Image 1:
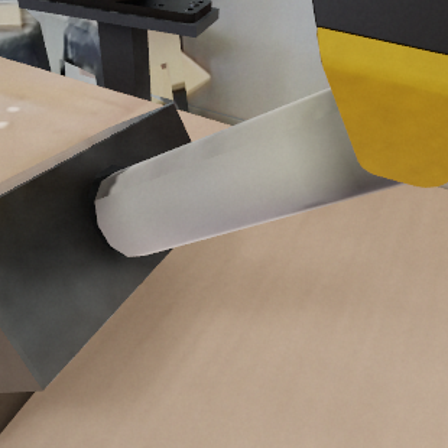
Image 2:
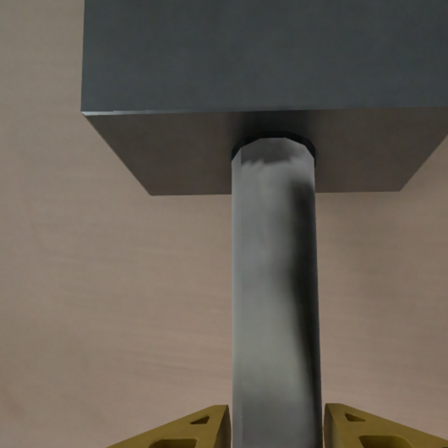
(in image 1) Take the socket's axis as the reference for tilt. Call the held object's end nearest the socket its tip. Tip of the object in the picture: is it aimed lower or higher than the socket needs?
lower
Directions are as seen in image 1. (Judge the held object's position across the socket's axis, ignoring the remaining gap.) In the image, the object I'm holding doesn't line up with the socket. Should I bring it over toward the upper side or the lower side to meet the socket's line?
upper
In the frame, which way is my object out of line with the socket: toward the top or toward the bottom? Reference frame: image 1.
bottom
